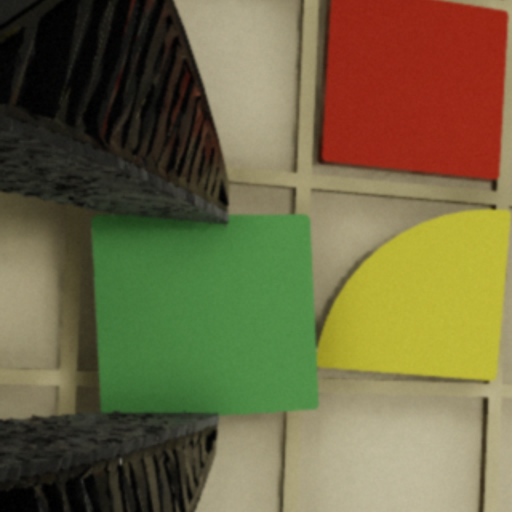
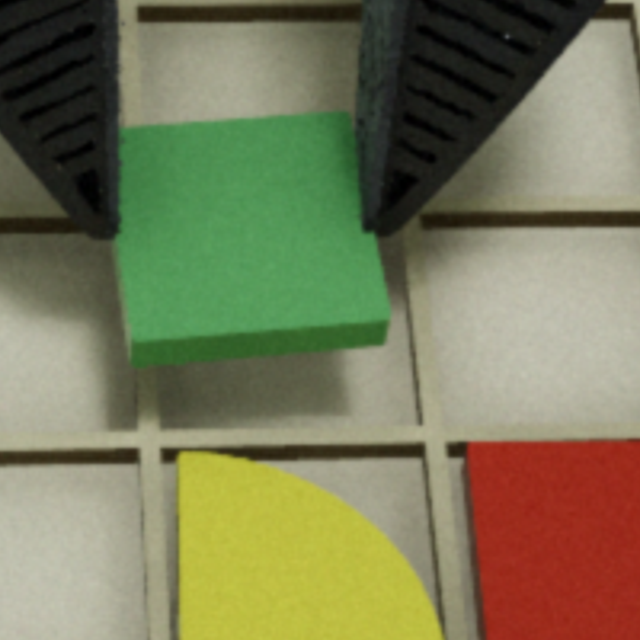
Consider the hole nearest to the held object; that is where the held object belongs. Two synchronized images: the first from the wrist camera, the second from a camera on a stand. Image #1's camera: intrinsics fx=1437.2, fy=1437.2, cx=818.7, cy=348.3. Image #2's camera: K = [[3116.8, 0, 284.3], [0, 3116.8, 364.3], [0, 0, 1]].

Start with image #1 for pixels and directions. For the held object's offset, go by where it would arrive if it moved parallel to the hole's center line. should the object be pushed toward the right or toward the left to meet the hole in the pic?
toward the left
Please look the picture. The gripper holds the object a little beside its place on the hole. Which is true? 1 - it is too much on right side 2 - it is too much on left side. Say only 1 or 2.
1
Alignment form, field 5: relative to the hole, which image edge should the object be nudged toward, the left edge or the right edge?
Left edge
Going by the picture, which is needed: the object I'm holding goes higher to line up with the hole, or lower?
higher
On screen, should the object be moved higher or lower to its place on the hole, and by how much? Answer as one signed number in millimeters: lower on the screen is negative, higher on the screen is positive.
+6 mm
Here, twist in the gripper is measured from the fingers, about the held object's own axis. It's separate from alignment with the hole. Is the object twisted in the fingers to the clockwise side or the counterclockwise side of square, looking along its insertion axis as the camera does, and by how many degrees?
the counterclockwise side, 5 degrees
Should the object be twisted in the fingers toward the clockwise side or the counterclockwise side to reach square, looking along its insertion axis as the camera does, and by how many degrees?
the clockwise side, 5 degrees
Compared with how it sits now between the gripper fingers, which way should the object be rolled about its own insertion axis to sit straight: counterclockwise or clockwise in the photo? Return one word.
clockwise
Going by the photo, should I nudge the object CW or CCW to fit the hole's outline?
Nudge it 5° CW.
